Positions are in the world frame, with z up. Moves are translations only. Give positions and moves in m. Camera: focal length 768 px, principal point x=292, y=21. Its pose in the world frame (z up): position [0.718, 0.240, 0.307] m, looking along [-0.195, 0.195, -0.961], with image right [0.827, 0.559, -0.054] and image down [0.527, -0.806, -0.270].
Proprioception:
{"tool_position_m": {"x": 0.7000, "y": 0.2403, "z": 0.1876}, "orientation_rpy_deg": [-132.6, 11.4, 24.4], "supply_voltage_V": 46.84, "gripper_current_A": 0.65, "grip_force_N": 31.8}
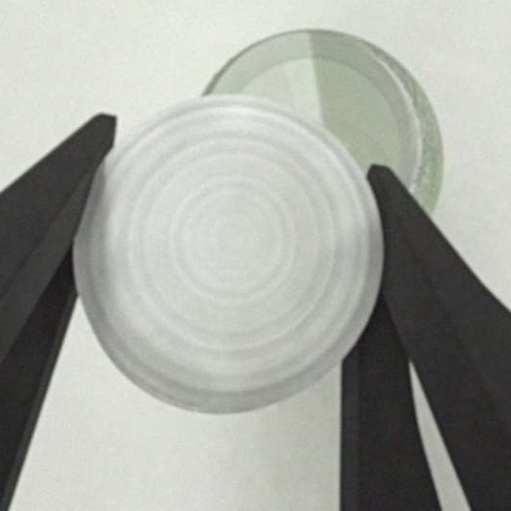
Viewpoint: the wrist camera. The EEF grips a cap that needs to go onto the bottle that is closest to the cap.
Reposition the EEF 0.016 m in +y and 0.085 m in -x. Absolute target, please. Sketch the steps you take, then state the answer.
Now at {"x": 0.7000, "y": 0.2403, "z": 0.1876}
Move by {"x": -0.0850, "y": 0.0160, "z": 0.0000}
x: 0.7000 - 0.0850 = 0.6150
y: 0.2403 + 0.0160 = 0.2563
z: 0.1876 + 0.0000 = 0.1876
Answer: {"x": 0.6150, "y": 0.2563, "z": 0.1876}
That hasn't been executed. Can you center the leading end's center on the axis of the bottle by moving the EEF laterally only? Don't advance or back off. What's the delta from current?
{"x": -0.0018, "y": 0.0219, "z": 0.0000}
